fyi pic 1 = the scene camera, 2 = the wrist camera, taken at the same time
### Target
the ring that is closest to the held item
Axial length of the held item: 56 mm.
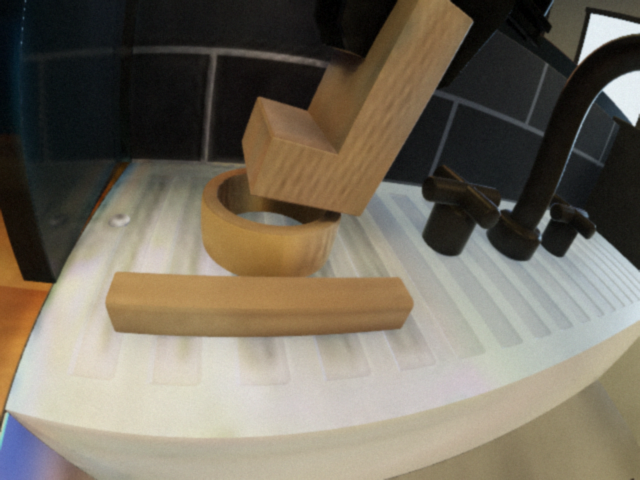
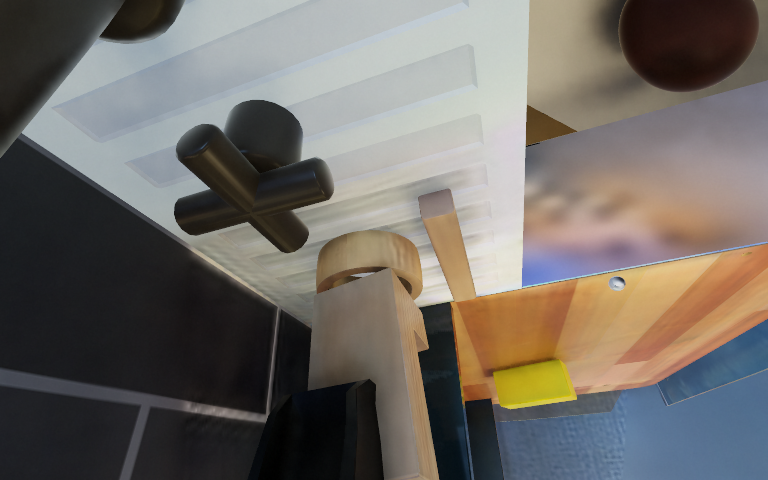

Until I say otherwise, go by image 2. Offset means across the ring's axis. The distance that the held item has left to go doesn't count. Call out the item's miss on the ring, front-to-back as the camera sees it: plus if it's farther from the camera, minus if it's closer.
-5.7 mm

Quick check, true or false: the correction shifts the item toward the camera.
False

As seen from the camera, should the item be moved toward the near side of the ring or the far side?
far

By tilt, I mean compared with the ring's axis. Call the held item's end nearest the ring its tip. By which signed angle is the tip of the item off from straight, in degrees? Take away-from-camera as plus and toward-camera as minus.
+12°
